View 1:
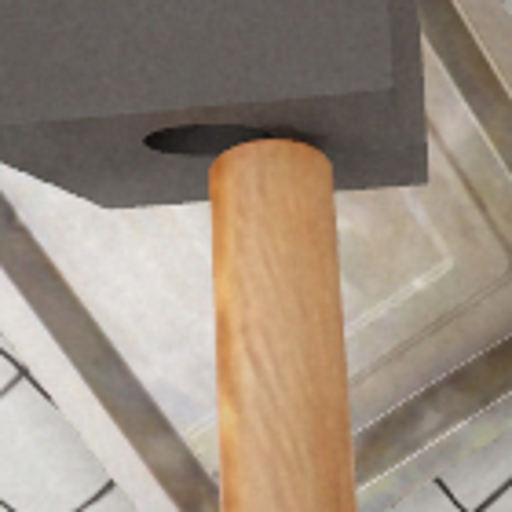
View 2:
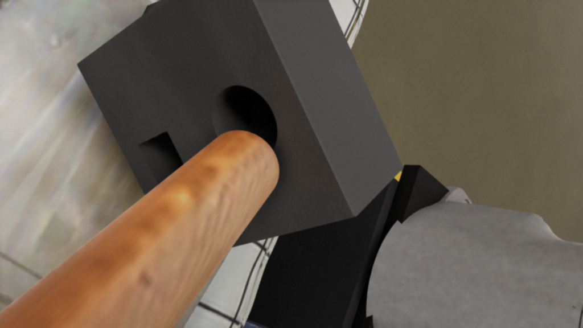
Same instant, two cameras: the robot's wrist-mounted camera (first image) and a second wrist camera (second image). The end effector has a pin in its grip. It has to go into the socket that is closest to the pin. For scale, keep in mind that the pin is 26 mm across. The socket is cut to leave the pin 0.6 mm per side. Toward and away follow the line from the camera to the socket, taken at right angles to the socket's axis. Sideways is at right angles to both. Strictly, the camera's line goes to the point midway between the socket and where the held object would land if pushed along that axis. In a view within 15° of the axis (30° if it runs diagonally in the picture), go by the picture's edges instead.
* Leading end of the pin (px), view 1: (270, 169)
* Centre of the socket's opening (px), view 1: (208, 140)
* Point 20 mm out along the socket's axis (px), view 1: (213, 234)
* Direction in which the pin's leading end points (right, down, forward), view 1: [-0.07, -0.93, 0.35]
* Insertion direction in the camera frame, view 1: [-0.05, -1.00, 0.05]
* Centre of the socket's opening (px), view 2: (243, 124)
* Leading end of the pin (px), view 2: (242, 166)
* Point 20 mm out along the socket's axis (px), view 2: (206, 144)
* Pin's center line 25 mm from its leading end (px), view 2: (216, 194)
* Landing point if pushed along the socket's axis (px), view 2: (254, 159)
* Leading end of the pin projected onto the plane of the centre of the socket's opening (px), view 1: (269, 138)

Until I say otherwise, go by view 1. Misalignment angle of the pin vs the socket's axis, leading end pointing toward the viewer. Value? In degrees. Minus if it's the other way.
-18

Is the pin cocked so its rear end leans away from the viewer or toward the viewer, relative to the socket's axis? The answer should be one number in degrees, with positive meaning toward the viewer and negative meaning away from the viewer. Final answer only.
18

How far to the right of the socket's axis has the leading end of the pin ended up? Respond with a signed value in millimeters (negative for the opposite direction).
13

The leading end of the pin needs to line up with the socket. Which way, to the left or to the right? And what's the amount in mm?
13 mm left

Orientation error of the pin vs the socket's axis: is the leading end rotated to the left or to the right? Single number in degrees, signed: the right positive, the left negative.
0

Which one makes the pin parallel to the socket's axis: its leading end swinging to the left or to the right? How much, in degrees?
0°
